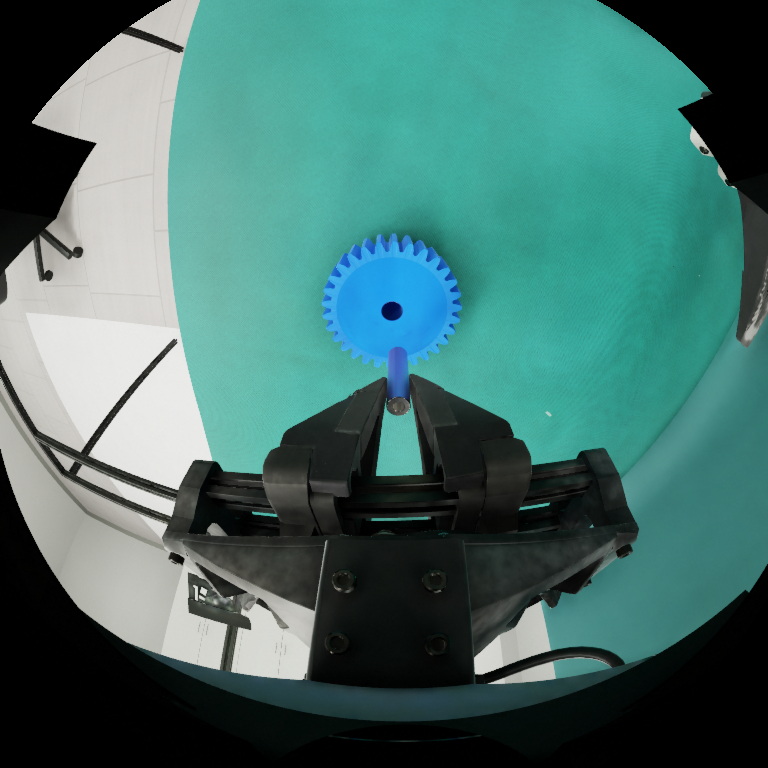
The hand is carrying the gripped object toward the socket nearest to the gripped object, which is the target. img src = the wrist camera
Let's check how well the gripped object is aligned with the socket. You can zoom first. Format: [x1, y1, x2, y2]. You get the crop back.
[310, 280, 450, 420]
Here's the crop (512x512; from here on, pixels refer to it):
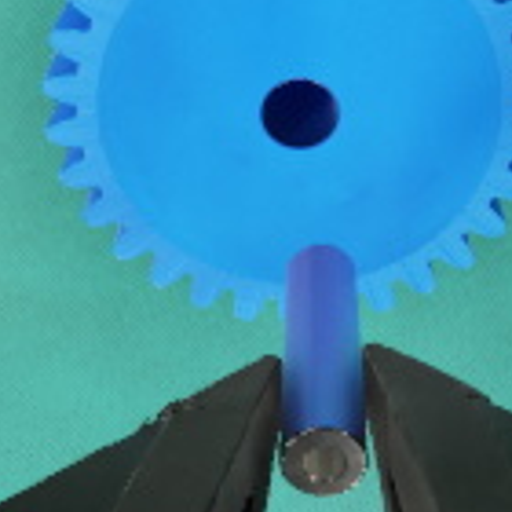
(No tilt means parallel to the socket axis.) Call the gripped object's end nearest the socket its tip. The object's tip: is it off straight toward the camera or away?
Away, by 4°.
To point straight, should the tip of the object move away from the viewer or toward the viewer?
toward
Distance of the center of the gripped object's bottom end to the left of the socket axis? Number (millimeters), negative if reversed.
-2.4
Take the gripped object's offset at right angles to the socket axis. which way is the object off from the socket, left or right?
right
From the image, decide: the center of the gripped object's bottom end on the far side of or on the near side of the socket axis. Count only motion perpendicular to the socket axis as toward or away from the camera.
Far side
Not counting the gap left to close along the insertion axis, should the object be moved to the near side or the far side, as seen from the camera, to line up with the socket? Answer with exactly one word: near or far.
near
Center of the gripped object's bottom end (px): (321, 273)
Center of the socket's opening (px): (300, 114)
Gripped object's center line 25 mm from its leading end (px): (322, 350)
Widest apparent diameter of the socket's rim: 74 px
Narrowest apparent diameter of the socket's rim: 67 px
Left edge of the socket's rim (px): (262, 116)
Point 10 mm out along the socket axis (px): (301, 137)
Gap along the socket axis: 27.7 mm
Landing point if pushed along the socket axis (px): (317, 198)
